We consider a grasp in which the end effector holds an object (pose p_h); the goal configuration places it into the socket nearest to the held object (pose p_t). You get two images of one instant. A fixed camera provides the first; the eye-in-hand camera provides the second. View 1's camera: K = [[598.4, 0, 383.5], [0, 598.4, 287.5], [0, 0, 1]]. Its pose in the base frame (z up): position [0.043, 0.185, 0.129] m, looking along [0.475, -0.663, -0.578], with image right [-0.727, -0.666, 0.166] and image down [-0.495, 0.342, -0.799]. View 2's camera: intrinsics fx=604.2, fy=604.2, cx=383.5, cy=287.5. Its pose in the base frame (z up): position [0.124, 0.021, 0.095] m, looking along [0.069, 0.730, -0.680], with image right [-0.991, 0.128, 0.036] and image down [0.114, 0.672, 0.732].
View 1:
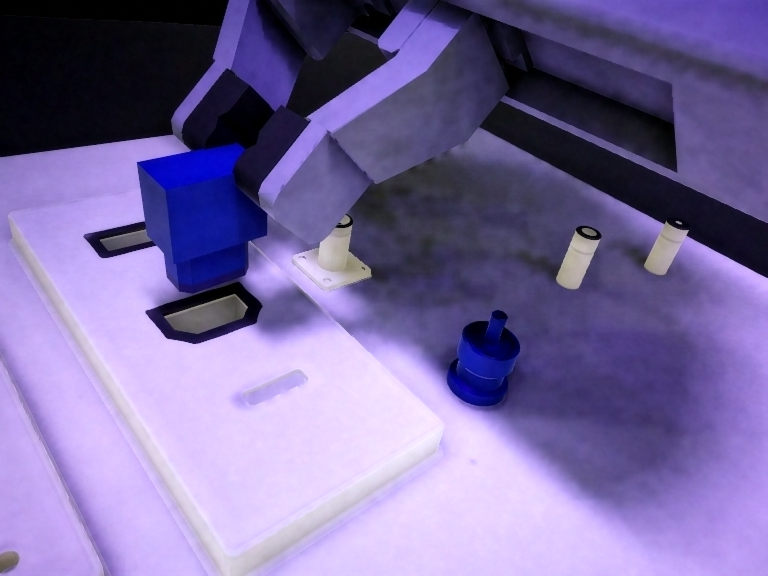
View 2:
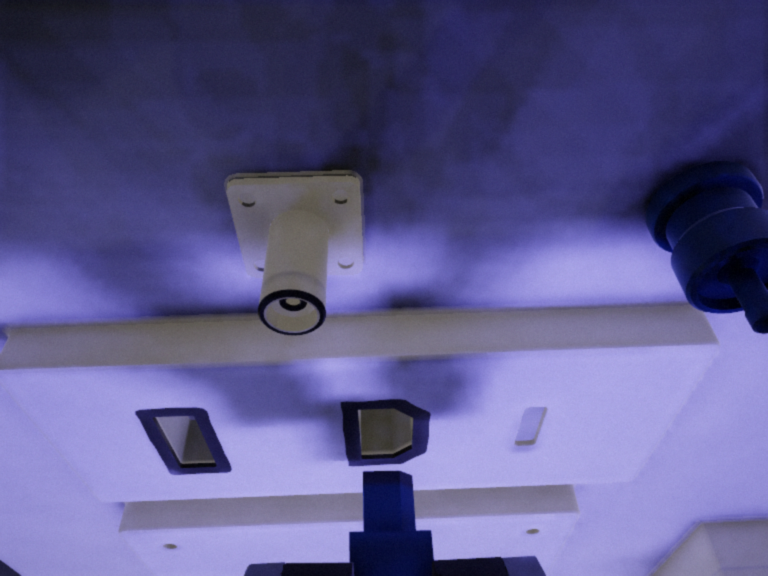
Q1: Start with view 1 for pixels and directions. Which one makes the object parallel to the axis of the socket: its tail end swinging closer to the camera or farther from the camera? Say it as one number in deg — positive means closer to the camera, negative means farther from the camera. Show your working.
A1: Leading end at [210, 275]
20 mm back along its center line: [205, 194]
If it were straight, that would be at [210, 194]
The difference has a component of 0.8 px closer to the camera
At about 2.41 px/mm, that's 0.8 / 2.41 = 0.3 mm
Its tail end leans asin(0.3 / 20) = 1° that way, so its leading end points farther from the camera
=> -1
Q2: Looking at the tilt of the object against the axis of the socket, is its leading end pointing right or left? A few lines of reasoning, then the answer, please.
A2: Leading end at [210, 275]
20 mm back along its center line: [205, 194]
If it were straight, that would be at [210, 194]
The difference has a component of 5.0 px left
At about 5.22 px/mm, that's 5.0 / 5.22 = 1.0 mm
Its tail end leans asin(1.0 / 20) = 3° that way, so its leading end points right
=> Right
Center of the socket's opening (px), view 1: [210, 313]
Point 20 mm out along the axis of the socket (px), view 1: [209, 240]
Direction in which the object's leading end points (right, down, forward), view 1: [-0.12, 0.79, 0.60]
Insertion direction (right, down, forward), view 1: [-0.17, 0.80, 0.58]
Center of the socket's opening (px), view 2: [386, 435]
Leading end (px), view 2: [388, 490]
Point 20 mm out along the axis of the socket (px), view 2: [390, 544]
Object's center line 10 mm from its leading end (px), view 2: [390, 549]
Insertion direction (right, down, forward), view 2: [-0.04, -0.73, 0.68]
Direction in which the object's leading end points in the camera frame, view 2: [-0.03, -0.77, 0.64]
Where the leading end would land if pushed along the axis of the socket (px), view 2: [386, 434]
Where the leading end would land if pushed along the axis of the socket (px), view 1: [210, 313]
